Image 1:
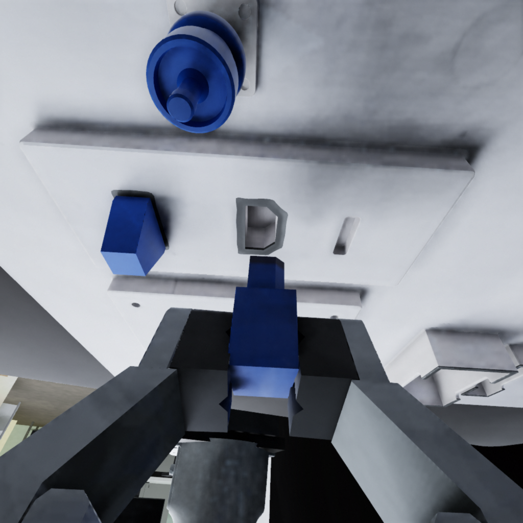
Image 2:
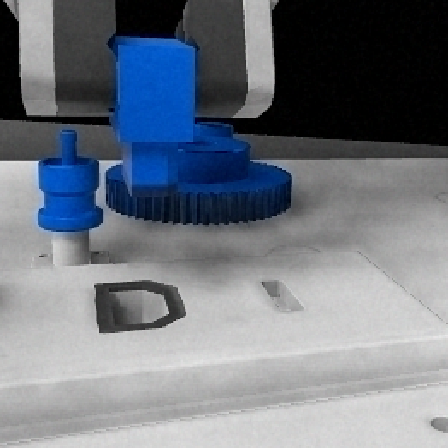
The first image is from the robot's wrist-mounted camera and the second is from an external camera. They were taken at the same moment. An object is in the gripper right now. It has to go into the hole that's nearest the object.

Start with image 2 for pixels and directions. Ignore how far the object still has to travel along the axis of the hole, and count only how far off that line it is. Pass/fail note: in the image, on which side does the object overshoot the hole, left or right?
Right

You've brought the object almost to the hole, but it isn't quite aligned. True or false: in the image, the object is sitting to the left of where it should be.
False

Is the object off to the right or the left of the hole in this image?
The right

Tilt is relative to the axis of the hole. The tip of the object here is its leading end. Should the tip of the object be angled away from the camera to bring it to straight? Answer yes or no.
no

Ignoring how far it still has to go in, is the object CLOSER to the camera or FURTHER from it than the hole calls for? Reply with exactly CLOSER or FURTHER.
FURTHER

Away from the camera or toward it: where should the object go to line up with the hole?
Toward it
